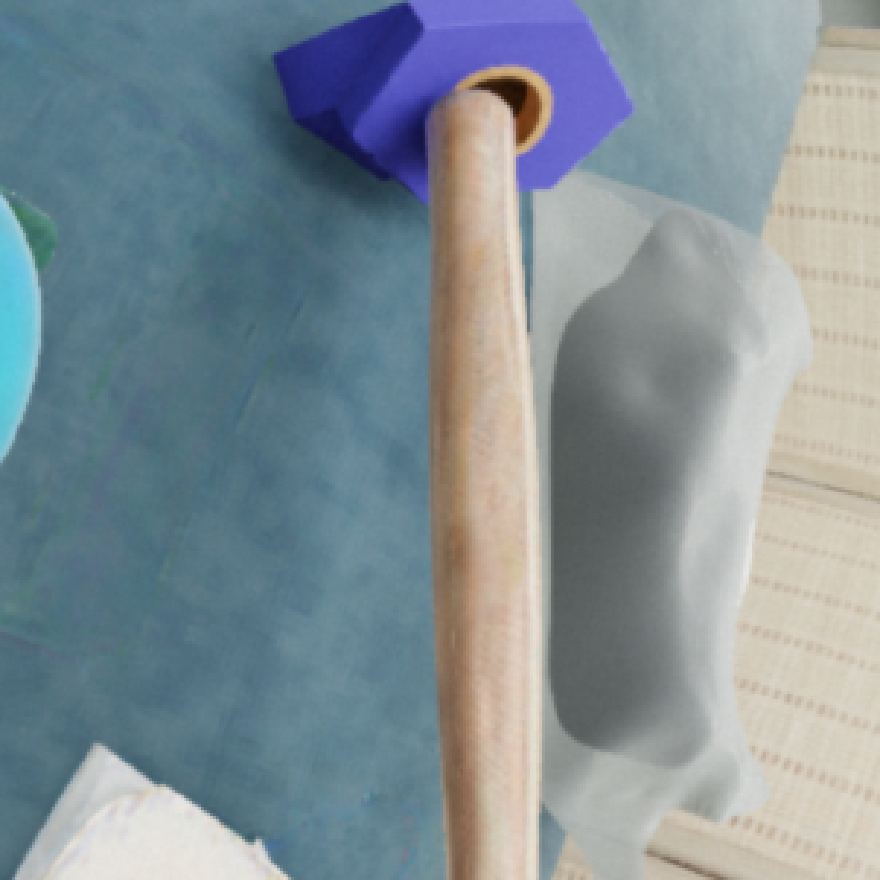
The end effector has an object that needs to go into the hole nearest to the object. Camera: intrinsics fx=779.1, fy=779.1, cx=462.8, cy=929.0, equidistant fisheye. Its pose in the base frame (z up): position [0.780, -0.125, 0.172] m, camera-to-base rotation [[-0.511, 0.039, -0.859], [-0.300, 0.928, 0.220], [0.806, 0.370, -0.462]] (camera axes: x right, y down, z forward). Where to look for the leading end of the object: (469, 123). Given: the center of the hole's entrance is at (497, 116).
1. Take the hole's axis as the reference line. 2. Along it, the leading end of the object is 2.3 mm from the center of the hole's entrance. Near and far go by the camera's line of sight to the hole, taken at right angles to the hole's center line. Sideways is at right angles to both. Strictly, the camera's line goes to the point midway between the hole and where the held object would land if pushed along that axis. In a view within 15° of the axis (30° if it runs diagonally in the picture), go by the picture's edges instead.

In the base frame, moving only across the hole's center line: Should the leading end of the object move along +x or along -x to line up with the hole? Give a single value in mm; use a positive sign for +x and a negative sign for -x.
-4.0
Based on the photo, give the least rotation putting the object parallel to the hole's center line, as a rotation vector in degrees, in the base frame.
[13, -1, 6]
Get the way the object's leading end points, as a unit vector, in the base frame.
[0.09, -0.94, -0.32]
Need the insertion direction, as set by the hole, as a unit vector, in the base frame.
[0.20, -0.84, -0.51]
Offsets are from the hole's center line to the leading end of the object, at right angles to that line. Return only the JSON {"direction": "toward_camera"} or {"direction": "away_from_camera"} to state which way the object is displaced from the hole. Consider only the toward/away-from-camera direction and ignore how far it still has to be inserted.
{"direction": "toward_camera"}
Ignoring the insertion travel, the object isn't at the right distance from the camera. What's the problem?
It's too close to the camera.
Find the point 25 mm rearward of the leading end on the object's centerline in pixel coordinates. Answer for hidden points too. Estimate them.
(472, 181)
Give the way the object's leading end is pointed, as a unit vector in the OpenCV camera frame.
[-0.02, -0.99, -0.14]
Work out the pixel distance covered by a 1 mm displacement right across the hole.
3.9
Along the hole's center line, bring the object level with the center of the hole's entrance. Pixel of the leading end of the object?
(467, 118)
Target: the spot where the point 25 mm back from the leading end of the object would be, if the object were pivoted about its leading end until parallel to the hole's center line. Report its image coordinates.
(498, 178)
